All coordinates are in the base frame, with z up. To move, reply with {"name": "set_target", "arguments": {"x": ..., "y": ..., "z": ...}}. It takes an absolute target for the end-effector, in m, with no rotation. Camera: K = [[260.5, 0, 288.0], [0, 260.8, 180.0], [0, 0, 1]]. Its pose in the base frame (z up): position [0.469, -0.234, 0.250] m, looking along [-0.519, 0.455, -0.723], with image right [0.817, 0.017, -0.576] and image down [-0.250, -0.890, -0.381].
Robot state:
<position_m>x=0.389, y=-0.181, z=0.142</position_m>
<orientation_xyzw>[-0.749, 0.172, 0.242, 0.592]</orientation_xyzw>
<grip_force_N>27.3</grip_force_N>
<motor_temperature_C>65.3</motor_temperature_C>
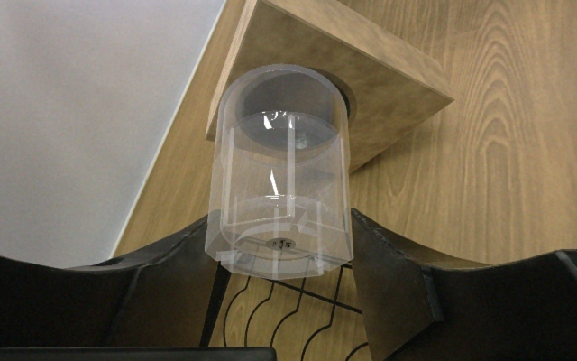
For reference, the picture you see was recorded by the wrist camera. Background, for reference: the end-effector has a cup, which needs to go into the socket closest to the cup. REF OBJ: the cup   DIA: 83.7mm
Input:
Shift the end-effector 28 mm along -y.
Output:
{"name": "set_target", "arguments": {"x": 0.389, "y": -0.209, "z": 0.142}}
